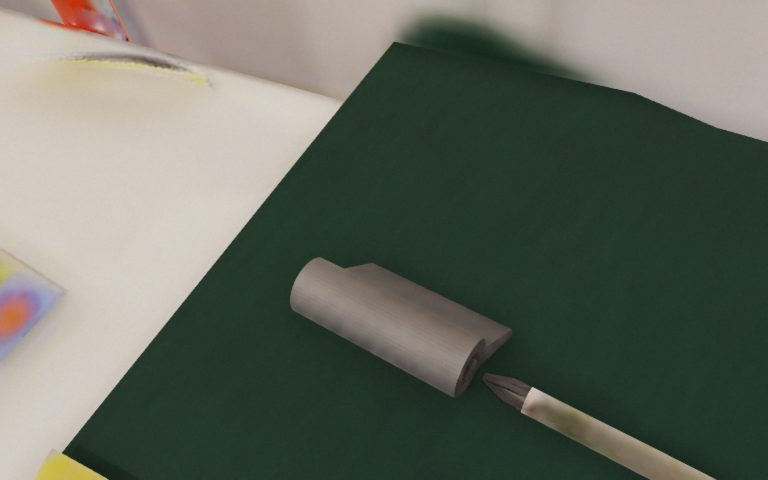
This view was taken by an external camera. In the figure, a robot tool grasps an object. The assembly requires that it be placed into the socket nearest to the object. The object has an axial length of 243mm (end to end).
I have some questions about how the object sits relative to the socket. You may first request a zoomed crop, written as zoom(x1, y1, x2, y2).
zoom(420, 300, 600, 480)
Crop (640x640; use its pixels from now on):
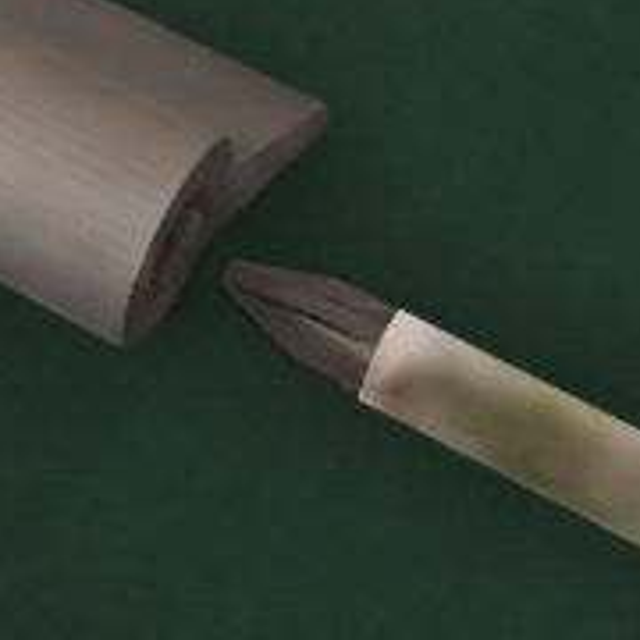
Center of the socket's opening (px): (178, 242)
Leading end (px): (225, 275)
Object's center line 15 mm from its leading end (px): (460, 393)
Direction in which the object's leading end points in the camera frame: [-0.85, -0.38, 0.37]
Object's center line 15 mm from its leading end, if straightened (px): (458, 397)
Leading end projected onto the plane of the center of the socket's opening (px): (179, 252)
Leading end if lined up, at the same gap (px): (224, 266)
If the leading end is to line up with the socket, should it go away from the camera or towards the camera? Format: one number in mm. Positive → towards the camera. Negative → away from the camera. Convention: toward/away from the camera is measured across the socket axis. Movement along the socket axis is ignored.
1.5
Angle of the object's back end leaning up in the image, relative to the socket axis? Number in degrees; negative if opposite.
1
